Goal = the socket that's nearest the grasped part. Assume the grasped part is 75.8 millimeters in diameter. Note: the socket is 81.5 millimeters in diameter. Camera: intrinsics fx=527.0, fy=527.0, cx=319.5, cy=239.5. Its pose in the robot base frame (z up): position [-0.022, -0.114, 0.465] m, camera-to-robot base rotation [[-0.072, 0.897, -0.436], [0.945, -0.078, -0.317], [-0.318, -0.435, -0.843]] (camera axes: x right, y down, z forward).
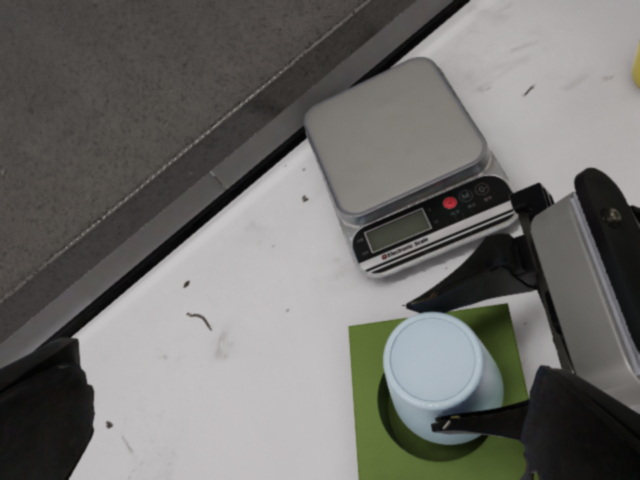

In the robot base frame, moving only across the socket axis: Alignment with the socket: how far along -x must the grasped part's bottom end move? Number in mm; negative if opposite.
-7.8
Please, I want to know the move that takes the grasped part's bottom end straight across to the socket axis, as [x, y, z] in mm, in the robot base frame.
[7.8, -7.1, 0.0]
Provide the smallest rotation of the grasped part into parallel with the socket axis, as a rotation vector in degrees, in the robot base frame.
[1, 0, 0]
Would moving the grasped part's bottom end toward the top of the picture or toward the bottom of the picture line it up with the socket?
down
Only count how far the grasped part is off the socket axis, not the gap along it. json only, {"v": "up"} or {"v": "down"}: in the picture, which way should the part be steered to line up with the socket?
{"v": "down"}
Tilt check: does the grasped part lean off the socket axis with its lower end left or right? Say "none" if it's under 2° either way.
none
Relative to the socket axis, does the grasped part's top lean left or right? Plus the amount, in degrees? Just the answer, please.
right, 1°
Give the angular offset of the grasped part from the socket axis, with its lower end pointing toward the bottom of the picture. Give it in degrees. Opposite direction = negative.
0
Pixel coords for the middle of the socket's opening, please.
(435, 398)
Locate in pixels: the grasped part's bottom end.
(445, 386)
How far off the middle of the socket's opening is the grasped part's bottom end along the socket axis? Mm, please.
Hard to tell from nearly end-on: roughly 0 to 18 mm. A look from the side would settle it.
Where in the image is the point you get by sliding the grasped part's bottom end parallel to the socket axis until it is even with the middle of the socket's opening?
(445, 387)
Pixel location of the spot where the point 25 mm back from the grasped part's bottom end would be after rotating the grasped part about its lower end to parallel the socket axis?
(440, 379)
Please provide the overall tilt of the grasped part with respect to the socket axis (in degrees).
1°
